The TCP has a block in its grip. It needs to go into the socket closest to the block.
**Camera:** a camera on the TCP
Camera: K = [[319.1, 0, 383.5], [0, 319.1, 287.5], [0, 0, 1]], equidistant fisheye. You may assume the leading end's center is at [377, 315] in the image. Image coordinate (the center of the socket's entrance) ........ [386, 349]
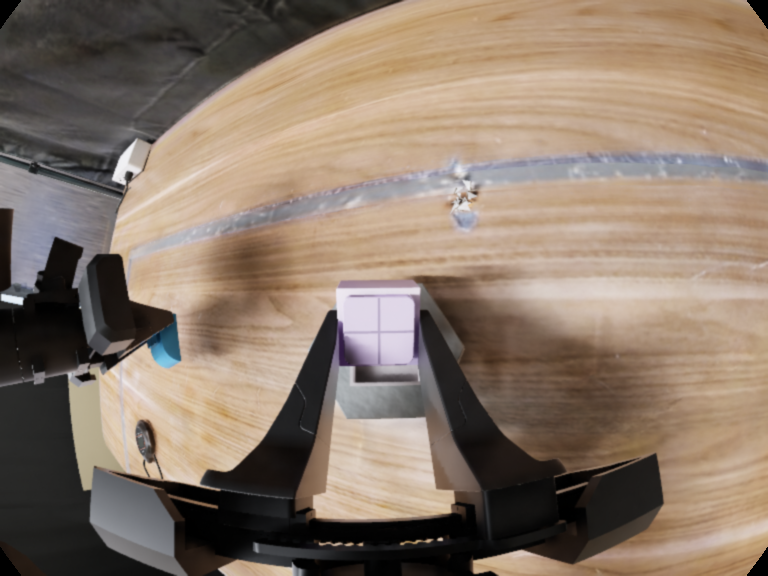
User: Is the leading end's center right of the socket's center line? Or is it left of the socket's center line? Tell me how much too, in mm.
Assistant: 3.7 mm left
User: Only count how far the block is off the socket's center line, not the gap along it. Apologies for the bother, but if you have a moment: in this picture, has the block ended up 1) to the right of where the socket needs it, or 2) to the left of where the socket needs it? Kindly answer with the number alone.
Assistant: 2
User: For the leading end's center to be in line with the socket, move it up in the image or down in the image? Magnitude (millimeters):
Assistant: 11.6 mm down
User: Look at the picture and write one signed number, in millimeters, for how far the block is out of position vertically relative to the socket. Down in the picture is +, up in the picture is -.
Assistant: -11.6 mm
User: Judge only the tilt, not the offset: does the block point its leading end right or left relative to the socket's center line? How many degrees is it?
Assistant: 4° left
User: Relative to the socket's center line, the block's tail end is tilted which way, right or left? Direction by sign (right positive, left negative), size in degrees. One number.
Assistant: 4
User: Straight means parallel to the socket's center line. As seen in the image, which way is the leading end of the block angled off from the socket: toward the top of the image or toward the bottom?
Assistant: top
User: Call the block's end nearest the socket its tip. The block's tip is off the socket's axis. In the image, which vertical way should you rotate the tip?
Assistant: Down
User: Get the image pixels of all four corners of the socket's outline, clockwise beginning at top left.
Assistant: [353, 317], [417, 316], [420, 381], [353, 382]
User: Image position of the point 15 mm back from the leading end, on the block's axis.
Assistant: [378, 325]
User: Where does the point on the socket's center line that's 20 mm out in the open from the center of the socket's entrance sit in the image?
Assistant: [385, 344]
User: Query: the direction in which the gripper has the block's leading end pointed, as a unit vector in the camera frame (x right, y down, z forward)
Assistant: [-0.05, -0.18, 0.98]
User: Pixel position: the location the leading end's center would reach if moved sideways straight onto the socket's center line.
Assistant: [385, 341]
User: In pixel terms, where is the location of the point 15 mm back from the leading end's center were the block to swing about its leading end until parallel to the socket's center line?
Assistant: [375, 306]
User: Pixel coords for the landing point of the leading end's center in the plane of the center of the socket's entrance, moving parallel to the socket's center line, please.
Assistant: [378, 327]
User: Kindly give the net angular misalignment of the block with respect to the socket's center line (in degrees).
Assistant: 29
